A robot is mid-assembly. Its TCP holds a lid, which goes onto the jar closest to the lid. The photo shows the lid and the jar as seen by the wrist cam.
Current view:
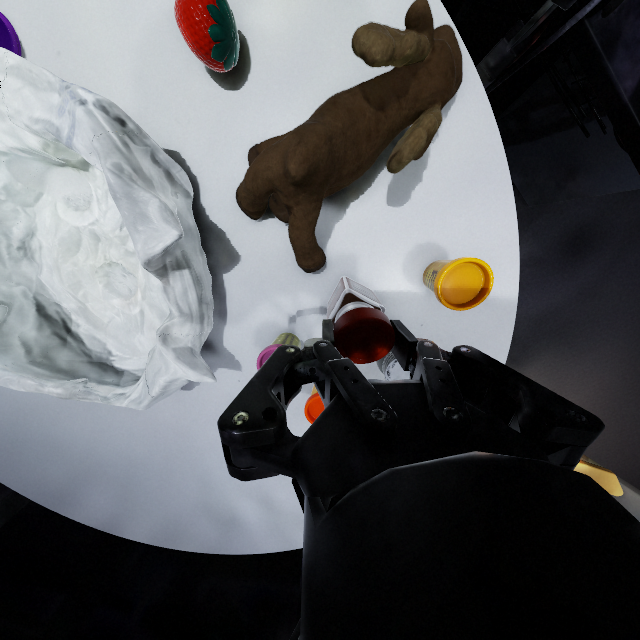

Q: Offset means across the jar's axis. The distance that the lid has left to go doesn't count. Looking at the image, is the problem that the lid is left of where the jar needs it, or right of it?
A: It's right of it.
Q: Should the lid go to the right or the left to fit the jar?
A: It should go to the left.
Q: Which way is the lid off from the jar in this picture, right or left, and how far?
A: Right, 1 mm
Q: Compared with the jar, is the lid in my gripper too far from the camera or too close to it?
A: It's too close to the camera.
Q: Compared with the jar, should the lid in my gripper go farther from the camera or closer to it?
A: It should go farther from the camera.
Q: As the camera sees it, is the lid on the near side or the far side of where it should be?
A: the near side
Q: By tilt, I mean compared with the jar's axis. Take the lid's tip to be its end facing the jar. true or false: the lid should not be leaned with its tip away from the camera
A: false
